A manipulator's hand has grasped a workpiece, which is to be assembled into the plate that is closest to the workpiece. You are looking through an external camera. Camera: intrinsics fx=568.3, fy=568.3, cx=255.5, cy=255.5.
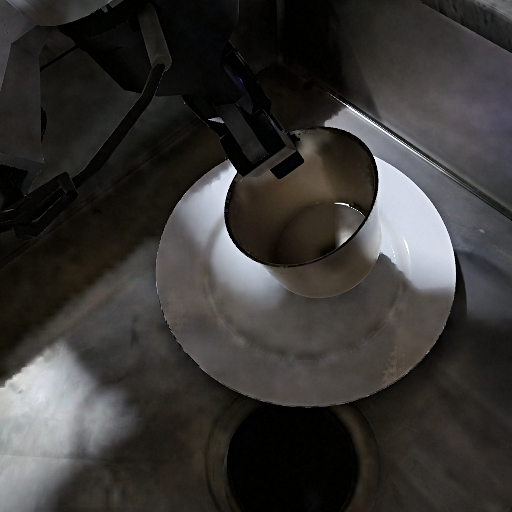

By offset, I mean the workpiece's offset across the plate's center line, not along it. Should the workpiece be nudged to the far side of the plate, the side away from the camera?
No
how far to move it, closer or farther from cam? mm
closer, 2.6 mm
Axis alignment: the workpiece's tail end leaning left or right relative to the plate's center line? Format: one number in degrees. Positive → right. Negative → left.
-16
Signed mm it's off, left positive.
-13.2 mm
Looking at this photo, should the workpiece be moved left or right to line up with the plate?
It should be moved left.
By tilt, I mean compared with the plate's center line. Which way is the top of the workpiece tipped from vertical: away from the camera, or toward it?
toward
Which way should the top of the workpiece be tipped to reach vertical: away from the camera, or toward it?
away
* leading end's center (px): (325, 248)
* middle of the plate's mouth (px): (306, 258)
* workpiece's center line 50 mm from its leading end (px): (307, 215)
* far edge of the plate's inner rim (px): (314, 147)
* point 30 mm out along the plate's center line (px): (307, 238)
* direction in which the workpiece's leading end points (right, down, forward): [0.33, 0.42, 0.84]
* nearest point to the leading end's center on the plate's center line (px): (306, 250)
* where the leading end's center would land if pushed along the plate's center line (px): (324, 256)
